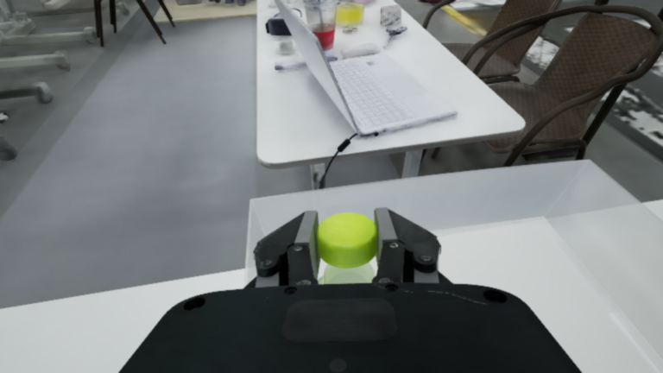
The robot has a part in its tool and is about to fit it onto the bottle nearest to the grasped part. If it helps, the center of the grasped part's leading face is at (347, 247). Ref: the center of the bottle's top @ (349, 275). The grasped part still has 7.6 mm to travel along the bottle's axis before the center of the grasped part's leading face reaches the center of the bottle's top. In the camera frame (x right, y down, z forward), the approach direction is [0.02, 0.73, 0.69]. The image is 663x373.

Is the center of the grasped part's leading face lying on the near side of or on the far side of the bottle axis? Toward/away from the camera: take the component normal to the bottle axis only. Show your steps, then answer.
Leading end at (347, 247), bottle at (349, 275)
Gap along the axis ≈ 7.6 mm
Pushed straight on, it lands at (347, 256)
Its miss has a component of 19.0 px to the far side
Scale that way ≈ 1.7 px/mm
Offset = 19.0 / 1.7 = 11.2 mm
So: Far side
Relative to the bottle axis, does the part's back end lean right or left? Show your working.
Leading end at (347, 247)
10 mm back along its center line: (346, 231)
If it were straight, that would be at (347, 235)
The difference has a component of 1.3 px left
At about 2.06 px/mm, that's 1.3 / 2.06 = 0.6 mm
Its back end leans asin(0.6 / 10) = 3° that way, so its leading end points right
So: Left
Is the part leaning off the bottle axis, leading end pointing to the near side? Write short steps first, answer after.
If it were straight, the part would be seen about 36° from end-on
It's seen about 51° from end-on
Its back end leans 51 - 36 = 15° to the far side, so its leading end points to the near side
So: Yes
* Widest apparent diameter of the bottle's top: 52 px
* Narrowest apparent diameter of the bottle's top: 46 px
